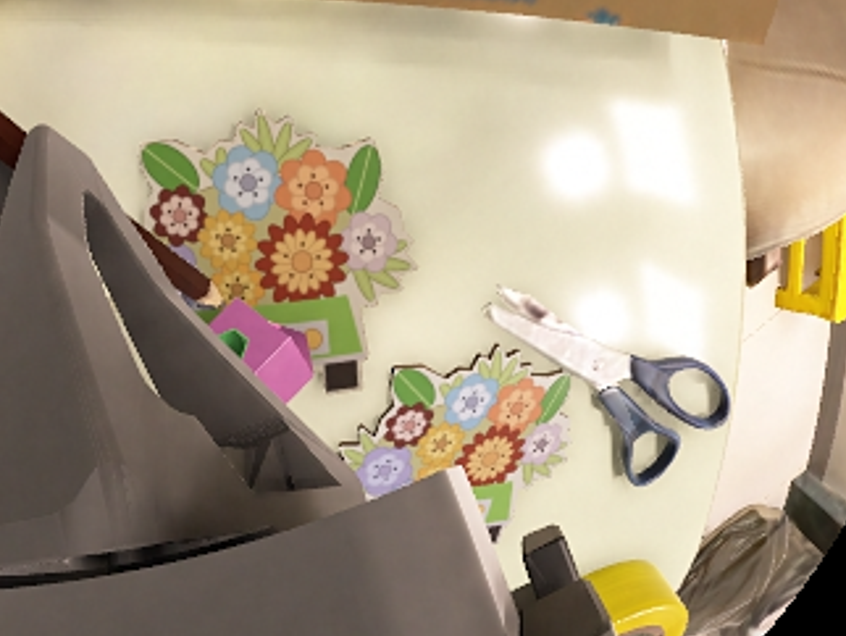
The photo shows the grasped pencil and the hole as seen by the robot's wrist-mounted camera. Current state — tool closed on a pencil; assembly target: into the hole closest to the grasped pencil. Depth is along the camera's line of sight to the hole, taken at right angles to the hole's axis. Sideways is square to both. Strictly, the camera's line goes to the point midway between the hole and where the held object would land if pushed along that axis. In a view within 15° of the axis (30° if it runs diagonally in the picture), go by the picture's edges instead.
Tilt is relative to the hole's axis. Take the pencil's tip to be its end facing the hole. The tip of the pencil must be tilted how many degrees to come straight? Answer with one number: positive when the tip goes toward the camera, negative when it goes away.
+2°
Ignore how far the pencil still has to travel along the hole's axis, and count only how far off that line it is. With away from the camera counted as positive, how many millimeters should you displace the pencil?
3 mm
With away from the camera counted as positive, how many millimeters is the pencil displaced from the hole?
-3 mm
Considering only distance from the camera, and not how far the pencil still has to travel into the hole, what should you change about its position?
Move it farther from the camera
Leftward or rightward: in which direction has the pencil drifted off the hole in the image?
Rightward
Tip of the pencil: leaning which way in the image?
Right
